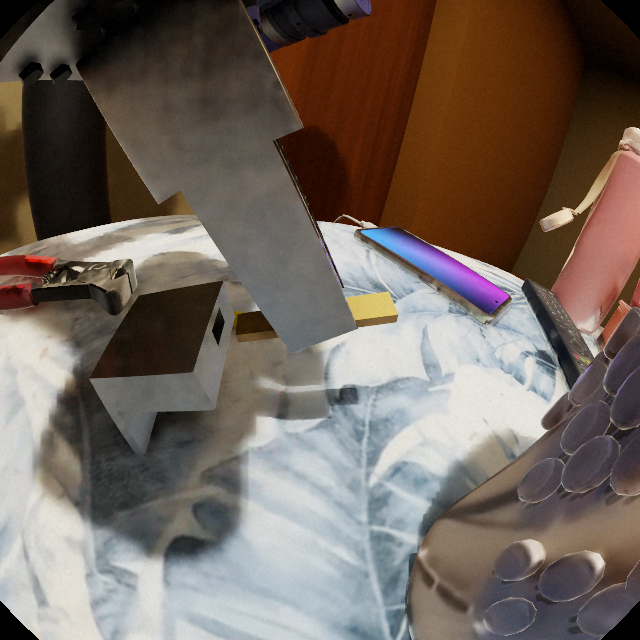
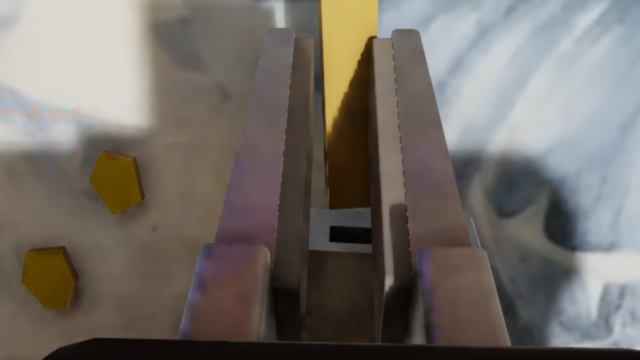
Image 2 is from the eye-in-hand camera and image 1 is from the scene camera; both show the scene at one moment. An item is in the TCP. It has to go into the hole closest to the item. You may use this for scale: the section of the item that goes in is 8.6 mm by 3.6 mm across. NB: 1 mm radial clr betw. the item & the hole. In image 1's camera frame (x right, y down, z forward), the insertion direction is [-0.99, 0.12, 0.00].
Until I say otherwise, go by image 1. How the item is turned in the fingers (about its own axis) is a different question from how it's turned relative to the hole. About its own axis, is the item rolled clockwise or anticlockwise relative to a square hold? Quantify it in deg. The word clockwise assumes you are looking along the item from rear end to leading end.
Anticlockwise, 11°
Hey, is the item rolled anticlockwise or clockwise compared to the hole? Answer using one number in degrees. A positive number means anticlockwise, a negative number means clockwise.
12
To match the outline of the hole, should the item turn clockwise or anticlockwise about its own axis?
Clockwise
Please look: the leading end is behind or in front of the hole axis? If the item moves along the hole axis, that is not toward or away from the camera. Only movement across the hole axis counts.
Behind
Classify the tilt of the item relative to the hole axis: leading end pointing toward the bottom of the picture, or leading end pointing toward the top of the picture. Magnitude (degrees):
Down, 1°
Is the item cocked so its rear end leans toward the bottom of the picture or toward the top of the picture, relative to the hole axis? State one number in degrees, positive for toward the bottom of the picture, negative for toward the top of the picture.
-1
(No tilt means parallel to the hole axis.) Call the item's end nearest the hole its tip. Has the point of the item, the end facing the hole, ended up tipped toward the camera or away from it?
Toward the camera
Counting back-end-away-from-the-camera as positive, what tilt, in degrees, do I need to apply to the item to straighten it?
-4 degrees
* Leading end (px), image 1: [237, 328]
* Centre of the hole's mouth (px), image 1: [218, 326]
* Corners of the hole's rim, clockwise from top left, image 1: [219, 307], [224, 321], [218, 346], [211, 331]
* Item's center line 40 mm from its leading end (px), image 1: [373, 309]
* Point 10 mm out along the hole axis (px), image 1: [252, 321]
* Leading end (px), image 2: [348, 204]
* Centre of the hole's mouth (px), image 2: [358, 235]
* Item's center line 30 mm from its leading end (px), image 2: [348, 42]
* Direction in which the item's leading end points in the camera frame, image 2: [0.02, 0.89, 0.45]
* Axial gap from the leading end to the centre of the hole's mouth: 4 mm
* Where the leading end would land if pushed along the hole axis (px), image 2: [347, 225]
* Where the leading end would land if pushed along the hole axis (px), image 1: [223, 330]
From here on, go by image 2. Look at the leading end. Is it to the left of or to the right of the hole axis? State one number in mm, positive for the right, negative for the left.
-2
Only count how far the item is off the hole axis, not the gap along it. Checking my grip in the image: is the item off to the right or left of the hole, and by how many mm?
Left, 2 mm
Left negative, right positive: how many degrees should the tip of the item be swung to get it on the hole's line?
-4°
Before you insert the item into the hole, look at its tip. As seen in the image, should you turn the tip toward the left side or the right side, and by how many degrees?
The left side, 4 degrees
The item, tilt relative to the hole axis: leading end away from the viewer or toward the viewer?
Toward
